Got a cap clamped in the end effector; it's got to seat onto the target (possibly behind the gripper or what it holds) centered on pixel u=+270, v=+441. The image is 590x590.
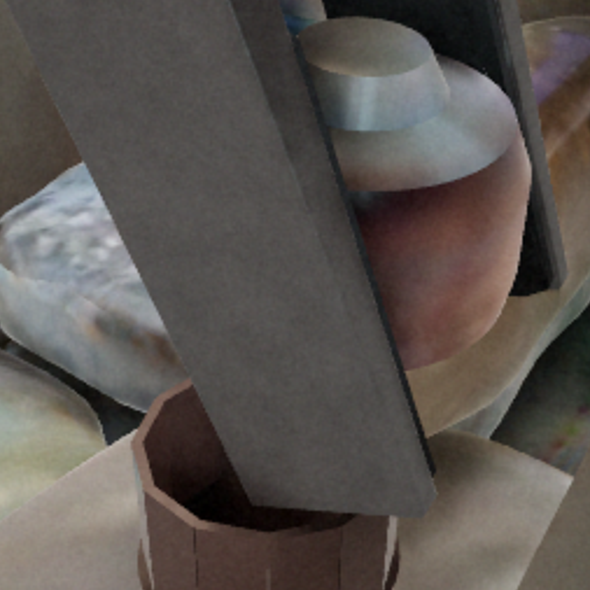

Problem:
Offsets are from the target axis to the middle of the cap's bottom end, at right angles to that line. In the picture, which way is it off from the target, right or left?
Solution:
right

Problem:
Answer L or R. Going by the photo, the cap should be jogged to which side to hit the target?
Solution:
L

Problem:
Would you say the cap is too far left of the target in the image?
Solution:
No

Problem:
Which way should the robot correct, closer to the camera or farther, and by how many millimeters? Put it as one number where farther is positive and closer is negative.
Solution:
-11 mm

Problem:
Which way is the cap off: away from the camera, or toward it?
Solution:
away

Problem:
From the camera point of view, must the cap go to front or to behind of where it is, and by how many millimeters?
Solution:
To front, 11 mm
